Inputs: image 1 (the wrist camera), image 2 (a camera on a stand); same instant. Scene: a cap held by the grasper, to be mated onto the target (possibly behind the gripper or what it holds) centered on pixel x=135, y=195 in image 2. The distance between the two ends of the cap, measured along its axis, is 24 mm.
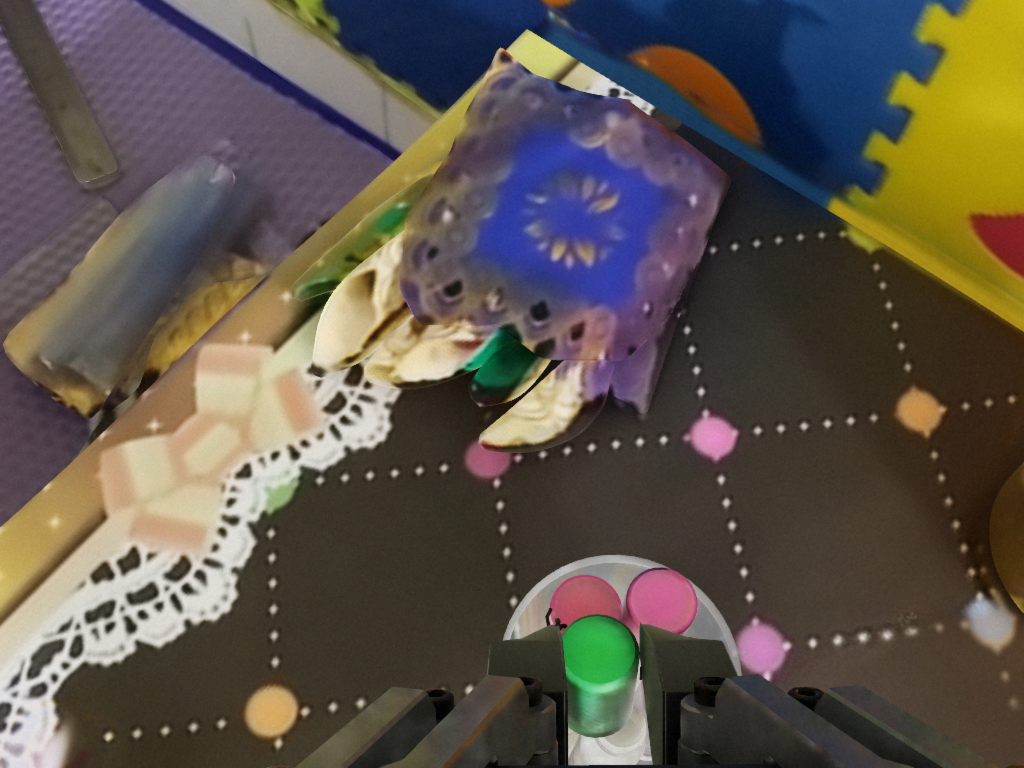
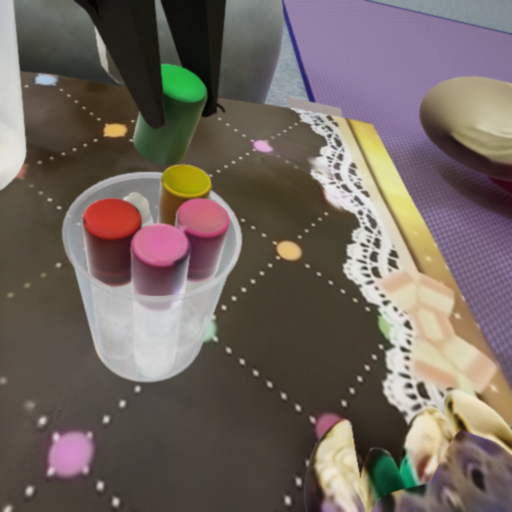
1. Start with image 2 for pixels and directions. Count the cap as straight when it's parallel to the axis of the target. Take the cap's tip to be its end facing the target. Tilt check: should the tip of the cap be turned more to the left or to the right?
right
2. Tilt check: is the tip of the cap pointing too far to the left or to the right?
left
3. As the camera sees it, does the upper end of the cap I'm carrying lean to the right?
Yes
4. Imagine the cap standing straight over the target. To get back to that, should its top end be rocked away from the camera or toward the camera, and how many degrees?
Away from the camera, 8.0 degrees.
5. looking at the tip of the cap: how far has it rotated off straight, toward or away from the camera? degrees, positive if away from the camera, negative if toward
+8.0°
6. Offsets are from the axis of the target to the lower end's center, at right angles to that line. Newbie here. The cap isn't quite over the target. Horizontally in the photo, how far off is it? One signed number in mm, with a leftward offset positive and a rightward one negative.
-7.1 mm
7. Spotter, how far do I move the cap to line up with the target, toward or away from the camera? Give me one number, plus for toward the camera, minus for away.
+5.3 mm
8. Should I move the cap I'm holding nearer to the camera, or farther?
I should move it nearer.
